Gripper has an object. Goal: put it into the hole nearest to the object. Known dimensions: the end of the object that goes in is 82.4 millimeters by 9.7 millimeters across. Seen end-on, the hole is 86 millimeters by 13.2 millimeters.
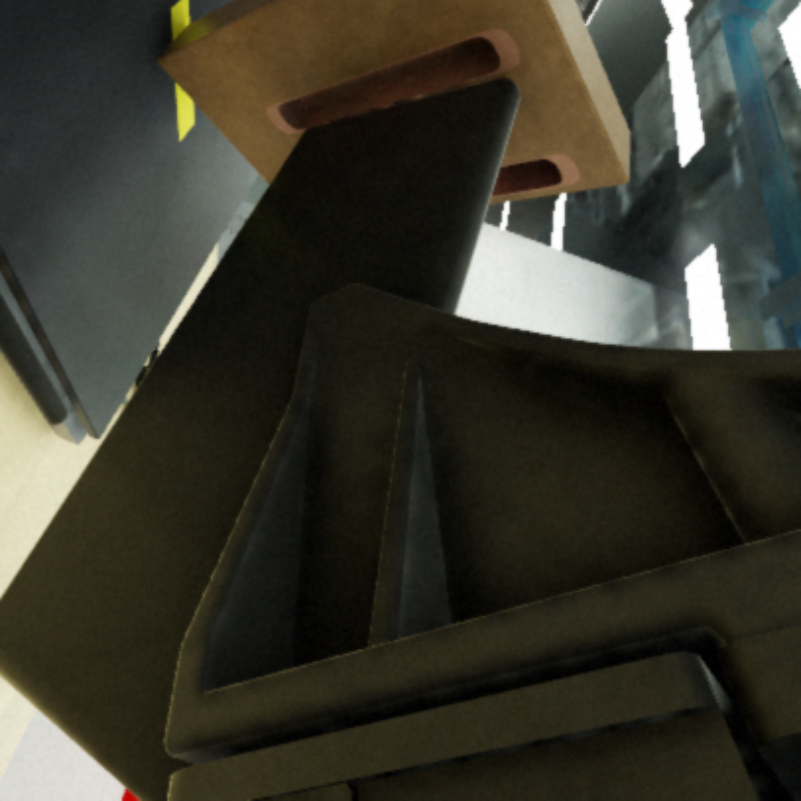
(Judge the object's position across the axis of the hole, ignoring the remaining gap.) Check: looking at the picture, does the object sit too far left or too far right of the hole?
Too far right
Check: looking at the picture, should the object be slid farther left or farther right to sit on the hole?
Farther left
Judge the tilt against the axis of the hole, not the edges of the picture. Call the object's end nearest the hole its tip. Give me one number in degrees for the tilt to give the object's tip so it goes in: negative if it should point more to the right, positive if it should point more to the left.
+3.6°
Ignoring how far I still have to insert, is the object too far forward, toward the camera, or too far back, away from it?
It's too far back.
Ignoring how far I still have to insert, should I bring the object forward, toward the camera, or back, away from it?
I should bring it forward.
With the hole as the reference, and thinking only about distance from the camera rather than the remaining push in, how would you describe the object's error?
Further from the camera than the target
